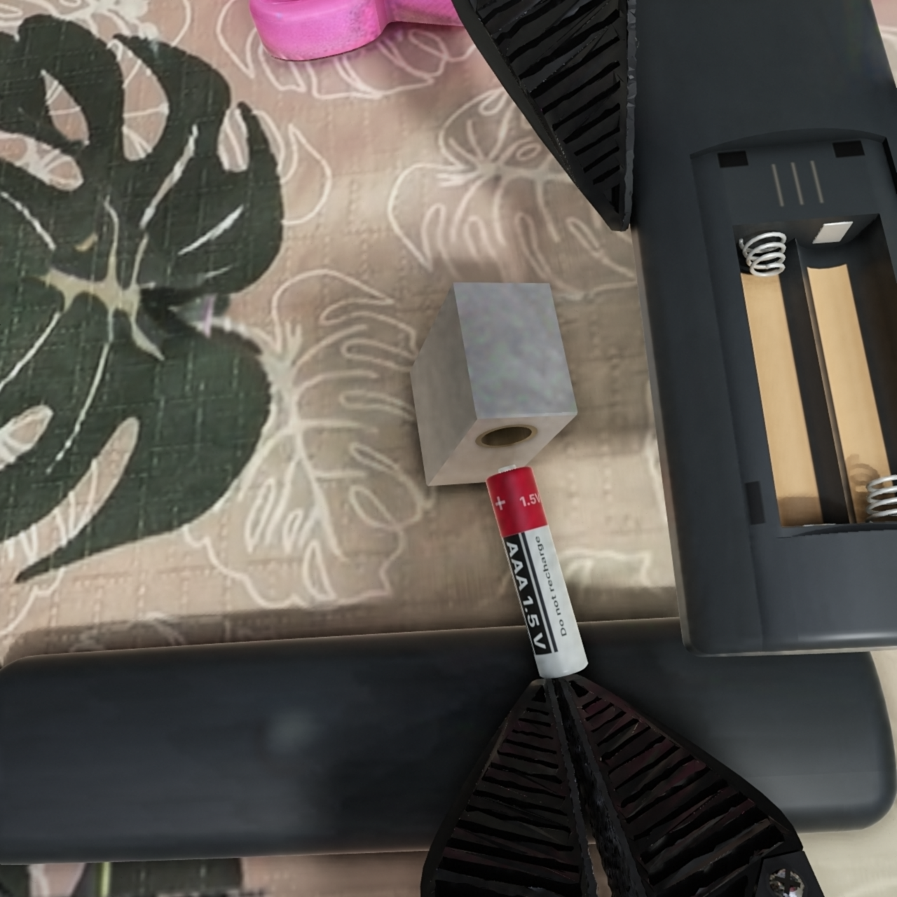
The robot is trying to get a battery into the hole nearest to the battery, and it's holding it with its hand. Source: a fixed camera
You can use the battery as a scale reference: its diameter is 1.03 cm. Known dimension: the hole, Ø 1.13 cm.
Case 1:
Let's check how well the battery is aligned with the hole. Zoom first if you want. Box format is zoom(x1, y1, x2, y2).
zoom(340, 380, 630, 670)
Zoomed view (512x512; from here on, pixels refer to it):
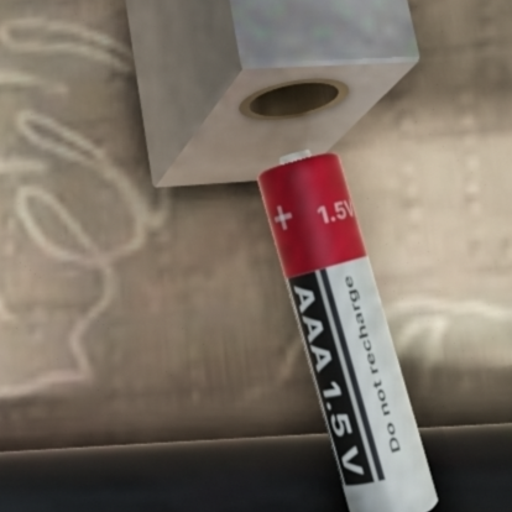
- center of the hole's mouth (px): [293, 99]
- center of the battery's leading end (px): [294, 154]
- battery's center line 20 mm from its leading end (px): [339, 314]
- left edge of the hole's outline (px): [249, 108]
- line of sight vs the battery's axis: 85.9°
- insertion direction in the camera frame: [-0.15, -0.93, 0.33]
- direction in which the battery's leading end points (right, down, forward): [-0.26, -0.96, 0.11]
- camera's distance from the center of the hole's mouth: 17.8 cm
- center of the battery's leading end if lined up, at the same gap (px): [305, 160]
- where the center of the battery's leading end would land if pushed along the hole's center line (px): [282, 92]
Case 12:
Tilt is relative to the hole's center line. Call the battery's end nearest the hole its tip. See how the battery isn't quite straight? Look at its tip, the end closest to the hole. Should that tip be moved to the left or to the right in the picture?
Right
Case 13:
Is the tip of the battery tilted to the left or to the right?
The tip is tilted to the left.
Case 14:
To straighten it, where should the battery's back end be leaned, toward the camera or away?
It should be leaned toward the camera.
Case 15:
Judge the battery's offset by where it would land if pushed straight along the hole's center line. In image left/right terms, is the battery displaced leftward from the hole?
Yes
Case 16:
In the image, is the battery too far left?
Yes
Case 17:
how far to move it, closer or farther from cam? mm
farther, 3.6 mm
